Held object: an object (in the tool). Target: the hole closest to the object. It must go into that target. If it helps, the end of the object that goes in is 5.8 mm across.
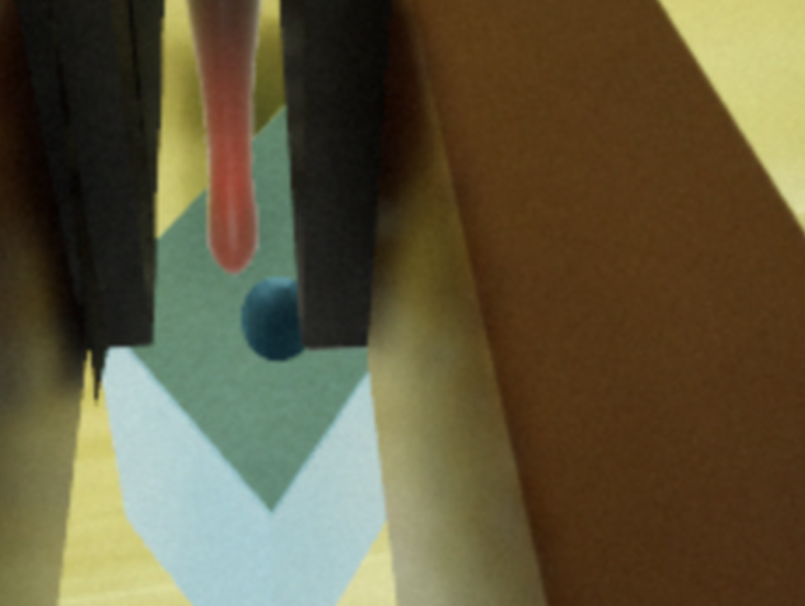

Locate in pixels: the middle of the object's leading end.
(234, 271)

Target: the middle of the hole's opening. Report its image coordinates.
(278, 317)

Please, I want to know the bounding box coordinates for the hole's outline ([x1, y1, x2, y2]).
[241, 277, 316, 361]

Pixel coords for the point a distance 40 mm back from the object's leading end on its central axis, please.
(224, 34)

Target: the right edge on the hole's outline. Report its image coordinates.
(316, 316)

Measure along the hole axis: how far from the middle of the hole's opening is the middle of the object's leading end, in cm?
1.9 cm

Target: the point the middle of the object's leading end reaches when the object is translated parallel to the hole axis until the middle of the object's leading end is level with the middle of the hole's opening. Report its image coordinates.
(237, 357)

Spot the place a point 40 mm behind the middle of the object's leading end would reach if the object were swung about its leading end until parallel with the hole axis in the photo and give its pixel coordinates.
(225, 29)

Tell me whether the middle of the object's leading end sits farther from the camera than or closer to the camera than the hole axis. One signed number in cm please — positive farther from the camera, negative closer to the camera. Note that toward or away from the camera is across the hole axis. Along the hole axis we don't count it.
-0.4

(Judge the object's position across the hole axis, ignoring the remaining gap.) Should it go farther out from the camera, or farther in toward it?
Farther out from the camera, 4 mm.
